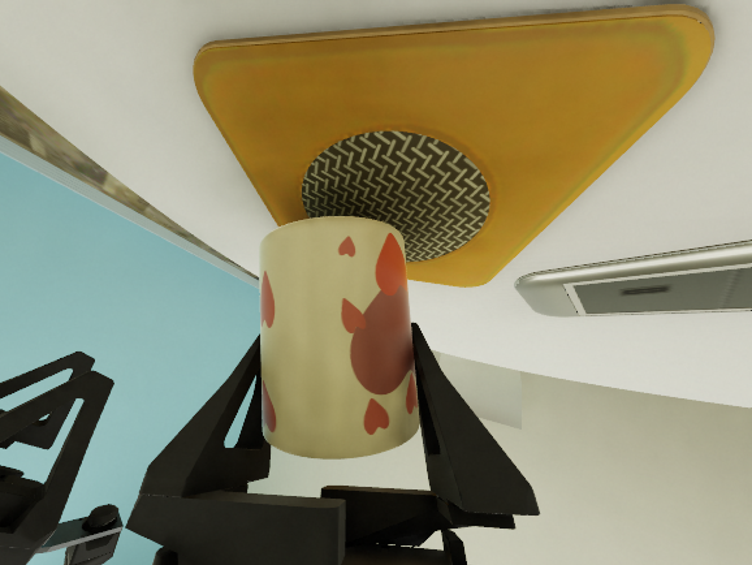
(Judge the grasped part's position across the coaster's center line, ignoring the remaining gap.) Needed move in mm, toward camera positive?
8 mm

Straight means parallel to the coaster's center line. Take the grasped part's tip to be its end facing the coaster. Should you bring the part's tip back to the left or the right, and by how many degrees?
The right, 17°

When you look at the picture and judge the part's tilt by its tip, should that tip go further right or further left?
The tip should go further right.

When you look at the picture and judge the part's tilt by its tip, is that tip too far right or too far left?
The tip is too far left.

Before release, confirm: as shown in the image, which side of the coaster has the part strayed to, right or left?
Left

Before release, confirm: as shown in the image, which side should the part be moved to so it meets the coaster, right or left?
Right

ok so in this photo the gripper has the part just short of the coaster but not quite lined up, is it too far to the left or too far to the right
too far to the left

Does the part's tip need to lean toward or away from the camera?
It needs to lean away from the camera.

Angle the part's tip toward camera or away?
away
